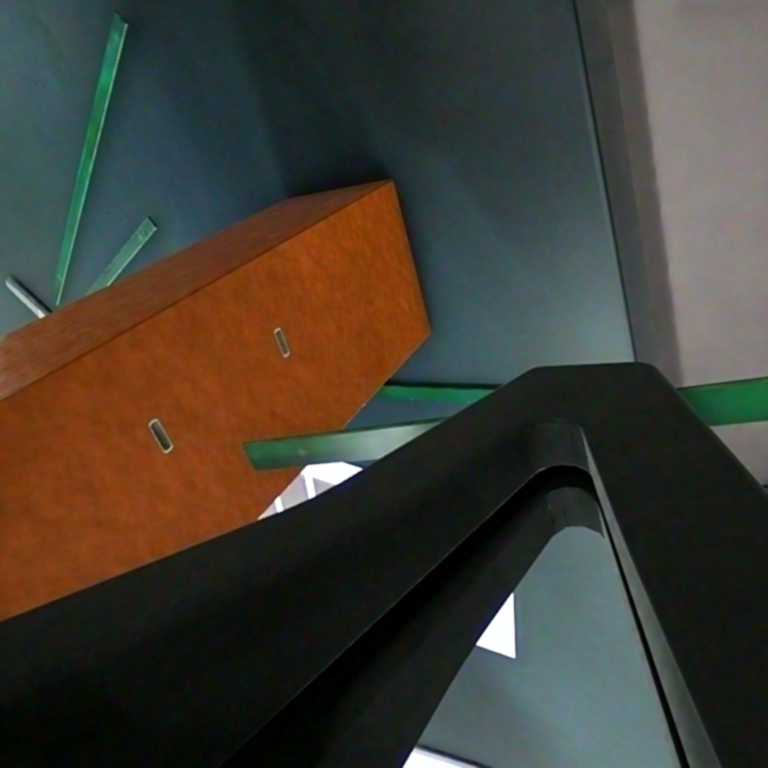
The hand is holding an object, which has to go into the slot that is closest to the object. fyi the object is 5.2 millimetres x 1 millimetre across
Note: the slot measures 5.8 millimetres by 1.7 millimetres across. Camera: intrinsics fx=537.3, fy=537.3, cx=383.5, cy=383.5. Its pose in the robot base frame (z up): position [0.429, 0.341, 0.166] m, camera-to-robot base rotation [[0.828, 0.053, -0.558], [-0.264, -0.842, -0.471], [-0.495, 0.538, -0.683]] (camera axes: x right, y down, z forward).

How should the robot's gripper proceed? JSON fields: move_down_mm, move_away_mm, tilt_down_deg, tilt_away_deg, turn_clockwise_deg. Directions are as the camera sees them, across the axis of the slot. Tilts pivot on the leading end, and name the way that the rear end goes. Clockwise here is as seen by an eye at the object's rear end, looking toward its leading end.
{"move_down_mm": -0.7, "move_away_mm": 0.0, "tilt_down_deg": 13, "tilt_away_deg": -7, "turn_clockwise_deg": 0}

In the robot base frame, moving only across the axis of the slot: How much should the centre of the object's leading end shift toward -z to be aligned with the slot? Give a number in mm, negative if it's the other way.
0.5

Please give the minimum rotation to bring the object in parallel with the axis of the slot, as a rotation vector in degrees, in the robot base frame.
[0, -15, -4]

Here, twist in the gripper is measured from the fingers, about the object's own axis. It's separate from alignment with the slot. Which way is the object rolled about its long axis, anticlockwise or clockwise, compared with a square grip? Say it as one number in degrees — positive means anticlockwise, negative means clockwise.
-1

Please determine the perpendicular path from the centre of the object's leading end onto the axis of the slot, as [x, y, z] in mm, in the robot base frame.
[0.0, 0.5, -0.5]

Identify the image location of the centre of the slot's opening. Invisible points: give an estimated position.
x=160, y=436

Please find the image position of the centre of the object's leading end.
x=250, y=456

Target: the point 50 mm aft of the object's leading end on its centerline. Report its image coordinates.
x=608, y=416

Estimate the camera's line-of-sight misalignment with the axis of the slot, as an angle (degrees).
34 deg

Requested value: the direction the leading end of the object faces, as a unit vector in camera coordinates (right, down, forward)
[-0.90, 0.14, 0.40]

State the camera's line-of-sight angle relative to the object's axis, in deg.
52 deg

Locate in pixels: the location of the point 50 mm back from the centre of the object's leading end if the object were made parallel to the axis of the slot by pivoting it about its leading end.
x=602, y=522

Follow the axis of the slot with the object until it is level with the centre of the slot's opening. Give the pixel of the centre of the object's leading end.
x=160, y=439

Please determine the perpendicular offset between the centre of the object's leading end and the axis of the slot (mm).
0.7 mm
